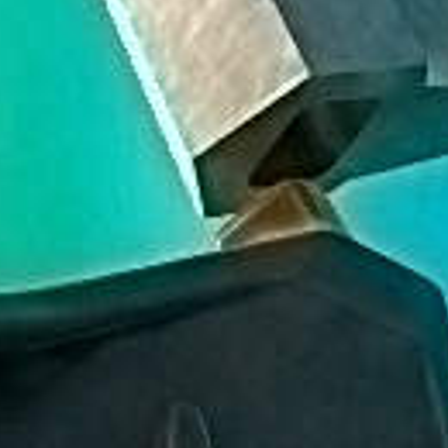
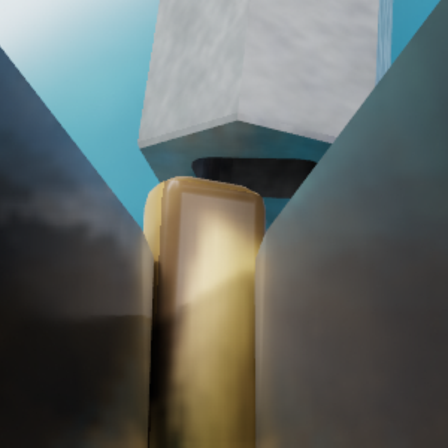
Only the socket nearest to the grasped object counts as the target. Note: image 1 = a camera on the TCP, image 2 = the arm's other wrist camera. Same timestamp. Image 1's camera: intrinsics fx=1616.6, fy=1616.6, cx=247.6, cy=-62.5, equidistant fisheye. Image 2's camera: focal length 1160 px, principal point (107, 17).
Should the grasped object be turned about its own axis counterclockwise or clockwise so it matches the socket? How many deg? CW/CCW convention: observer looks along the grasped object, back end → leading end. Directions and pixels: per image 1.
counterclockwise, 35°
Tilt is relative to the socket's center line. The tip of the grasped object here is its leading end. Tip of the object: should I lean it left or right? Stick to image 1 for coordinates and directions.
Right.
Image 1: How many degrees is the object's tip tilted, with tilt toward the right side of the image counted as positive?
-6°
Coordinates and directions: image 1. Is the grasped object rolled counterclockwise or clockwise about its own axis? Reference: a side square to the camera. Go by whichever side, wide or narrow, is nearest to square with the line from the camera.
counterclockwise
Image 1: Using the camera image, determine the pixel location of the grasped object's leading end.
(260, 209)
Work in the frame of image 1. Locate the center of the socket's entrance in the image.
(313, 144)
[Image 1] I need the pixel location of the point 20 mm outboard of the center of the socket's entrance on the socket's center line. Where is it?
(414, 348)
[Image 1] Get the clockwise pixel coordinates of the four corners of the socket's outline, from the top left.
(303, 104), (390, 95), (322, 179), (238, 191)
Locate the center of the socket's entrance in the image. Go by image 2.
(262, 178)
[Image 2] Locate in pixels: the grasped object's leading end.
(205, 188)
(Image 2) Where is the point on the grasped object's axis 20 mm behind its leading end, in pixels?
(197, 421)
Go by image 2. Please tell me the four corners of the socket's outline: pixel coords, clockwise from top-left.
(185, 156), (325, 159), (337, 199), (206, 195)
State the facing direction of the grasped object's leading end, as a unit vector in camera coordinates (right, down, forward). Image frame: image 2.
[0.07, -0.88, 0.46]
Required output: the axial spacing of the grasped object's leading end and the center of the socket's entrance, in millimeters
3 mm
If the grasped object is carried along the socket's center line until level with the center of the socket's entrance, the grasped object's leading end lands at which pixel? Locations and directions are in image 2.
(209, 155)
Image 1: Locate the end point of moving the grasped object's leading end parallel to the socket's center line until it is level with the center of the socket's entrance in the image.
(245, 176)
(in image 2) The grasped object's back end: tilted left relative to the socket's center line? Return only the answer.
no
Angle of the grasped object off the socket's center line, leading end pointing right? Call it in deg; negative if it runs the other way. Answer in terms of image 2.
-5
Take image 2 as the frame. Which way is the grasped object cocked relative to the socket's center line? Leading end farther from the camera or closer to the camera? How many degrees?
closer, 3°
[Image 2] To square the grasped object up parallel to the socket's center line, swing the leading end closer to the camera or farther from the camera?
farther
